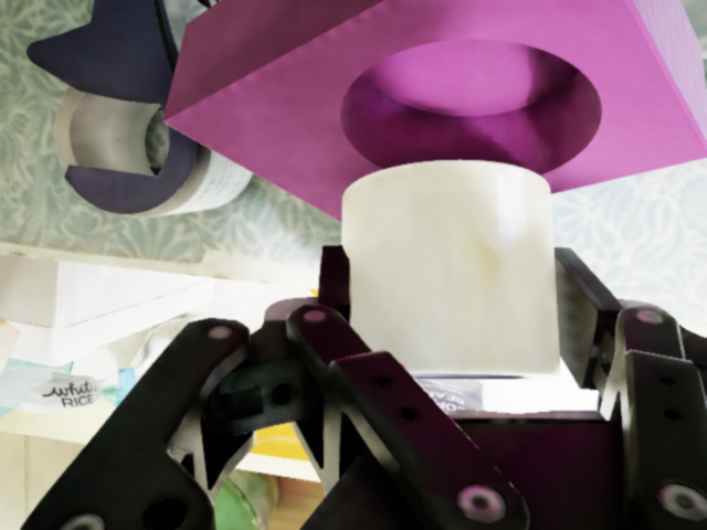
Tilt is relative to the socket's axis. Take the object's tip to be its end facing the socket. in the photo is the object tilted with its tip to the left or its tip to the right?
left

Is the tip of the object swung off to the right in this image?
No.

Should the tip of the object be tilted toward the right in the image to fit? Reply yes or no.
yes

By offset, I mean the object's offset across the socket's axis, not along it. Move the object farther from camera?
No

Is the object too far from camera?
Yes

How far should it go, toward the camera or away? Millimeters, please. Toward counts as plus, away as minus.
+27.2 mm

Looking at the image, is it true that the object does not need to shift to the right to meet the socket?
No

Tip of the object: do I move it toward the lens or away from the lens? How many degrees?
Away from the lens, 9°

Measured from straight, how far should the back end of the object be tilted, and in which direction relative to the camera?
9°, toward the camera
